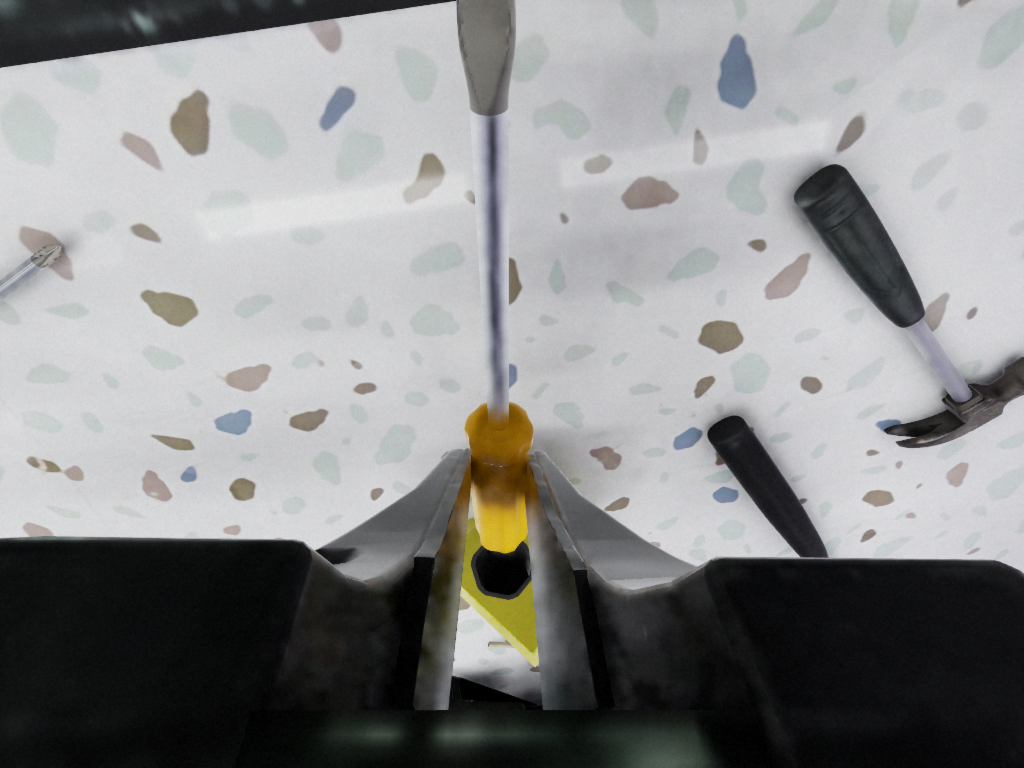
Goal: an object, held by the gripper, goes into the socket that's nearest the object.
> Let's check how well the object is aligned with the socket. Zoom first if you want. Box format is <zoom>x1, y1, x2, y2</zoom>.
<zoom>430, 430, 630, 630</zoom>
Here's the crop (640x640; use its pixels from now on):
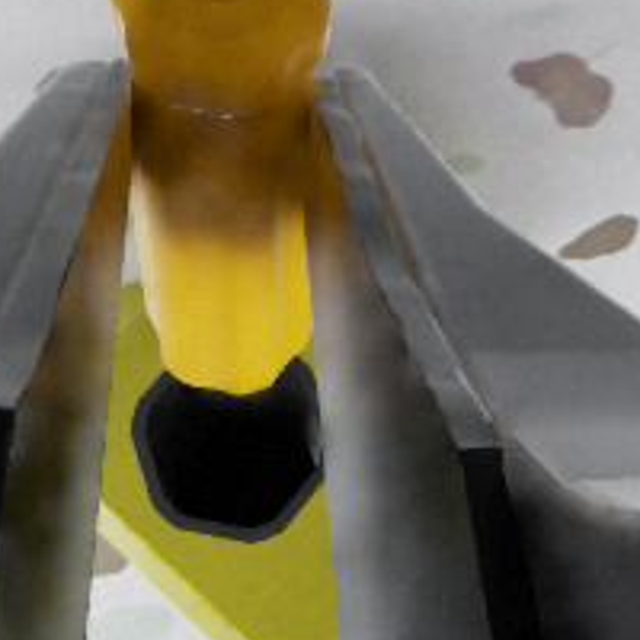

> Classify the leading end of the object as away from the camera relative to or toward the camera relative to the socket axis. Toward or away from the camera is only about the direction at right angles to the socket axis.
Away

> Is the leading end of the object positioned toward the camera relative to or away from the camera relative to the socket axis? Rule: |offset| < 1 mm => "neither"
Away

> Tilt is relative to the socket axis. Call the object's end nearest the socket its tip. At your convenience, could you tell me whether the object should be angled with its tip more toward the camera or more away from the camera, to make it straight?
Away

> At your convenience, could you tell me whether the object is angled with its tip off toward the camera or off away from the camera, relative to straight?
Toward
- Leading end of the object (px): (230, 320)
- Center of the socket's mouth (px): (233, 435)
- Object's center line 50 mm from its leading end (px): (224, 92)
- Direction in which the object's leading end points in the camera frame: [-0.01, 0.61, 0.79]
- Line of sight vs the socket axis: 15 degrees
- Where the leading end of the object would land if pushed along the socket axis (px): (248, 406)
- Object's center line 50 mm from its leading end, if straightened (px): (188, 131)
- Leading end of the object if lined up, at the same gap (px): (211, 354)
